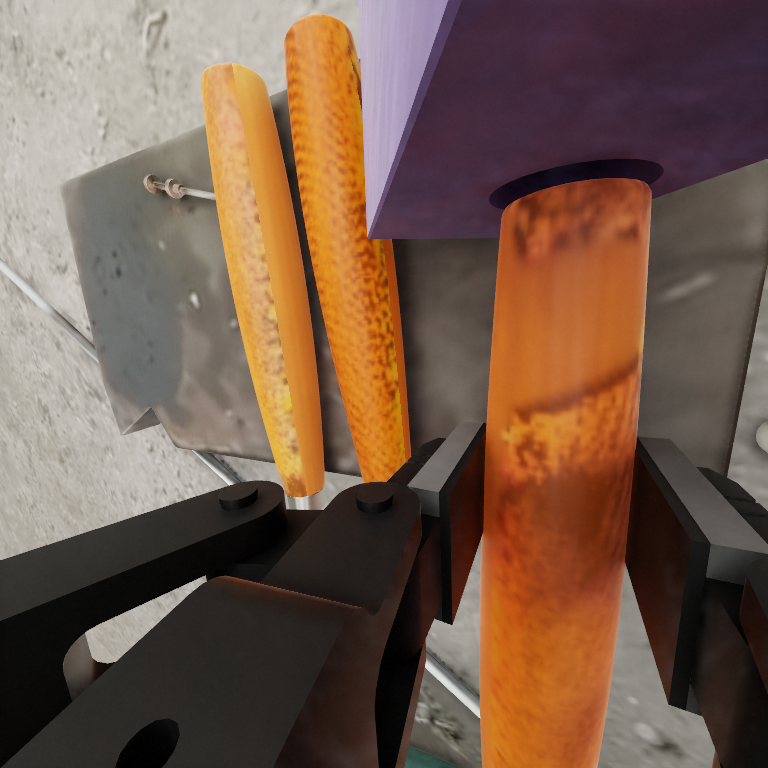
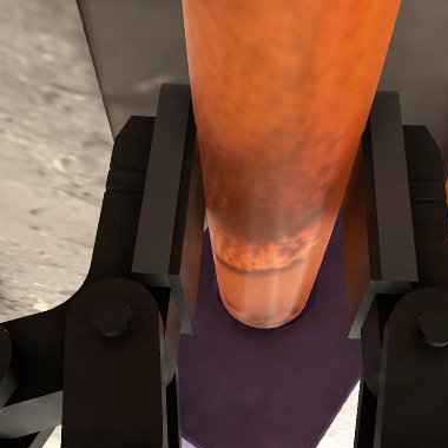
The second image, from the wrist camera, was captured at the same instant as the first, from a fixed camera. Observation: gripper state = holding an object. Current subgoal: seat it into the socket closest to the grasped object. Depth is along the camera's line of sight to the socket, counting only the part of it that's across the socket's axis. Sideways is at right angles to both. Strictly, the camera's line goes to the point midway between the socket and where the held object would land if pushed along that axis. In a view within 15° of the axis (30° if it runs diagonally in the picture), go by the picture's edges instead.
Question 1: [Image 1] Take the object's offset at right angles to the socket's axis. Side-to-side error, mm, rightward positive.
0.7 mm
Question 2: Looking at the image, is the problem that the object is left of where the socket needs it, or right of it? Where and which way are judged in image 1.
It's right of it.
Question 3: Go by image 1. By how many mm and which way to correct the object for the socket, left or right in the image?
0.7 mm left
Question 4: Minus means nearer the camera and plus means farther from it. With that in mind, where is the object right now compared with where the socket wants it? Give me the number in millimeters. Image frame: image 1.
-4.0 mm
